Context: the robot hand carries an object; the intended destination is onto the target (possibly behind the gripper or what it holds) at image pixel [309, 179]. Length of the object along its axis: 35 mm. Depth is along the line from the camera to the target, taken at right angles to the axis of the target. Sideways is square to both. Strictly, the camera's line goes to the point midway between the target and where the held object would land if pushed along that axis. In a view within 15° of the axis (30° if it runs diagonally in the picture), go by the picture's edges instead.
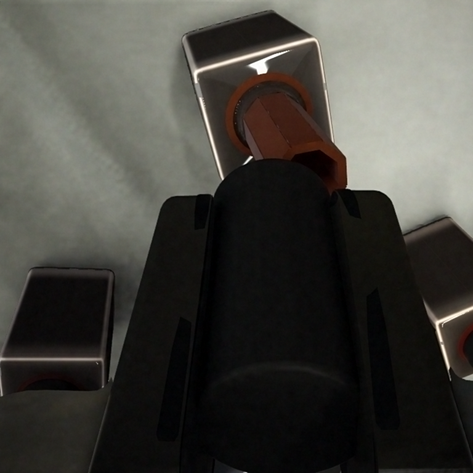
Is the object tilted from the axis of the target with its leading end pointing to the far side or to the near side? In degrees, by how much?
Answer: Near side, 2 degrees

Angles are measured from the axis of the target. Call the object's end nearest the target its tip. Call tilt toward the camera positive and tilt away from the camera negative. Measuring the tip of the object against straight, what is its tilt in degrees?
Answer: +2°

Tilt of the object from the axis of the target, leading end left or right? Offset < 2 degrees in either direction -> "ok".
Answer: Right

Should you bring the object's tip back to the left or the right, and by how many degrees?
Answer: The left, 12°

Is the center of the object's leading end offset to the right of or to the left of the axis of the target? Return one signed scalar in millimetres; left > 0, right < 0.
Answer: 7.1

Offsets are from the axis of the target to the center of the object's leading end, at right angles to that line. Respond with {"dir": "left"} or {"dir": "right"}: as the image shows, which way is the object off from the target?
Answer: {"dir": "left"}

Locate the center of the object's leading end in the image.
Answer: [271, 210]

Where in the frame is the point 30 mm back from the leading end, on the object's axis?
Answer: [280, 383]

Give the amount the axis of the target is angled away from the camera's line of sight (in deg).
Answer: 28 degrees

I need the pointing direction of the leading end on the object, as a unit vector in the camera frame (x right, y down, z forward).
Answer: [0.02, -0.59, 0.80]

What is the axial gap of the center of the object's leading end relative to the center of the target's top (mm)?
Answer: 8.4 mm

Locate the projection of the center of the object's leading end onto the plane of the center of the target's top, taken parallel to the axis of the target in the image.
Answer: [260, 186]

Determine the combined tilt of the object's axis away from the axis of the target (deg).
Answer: 12 degrees
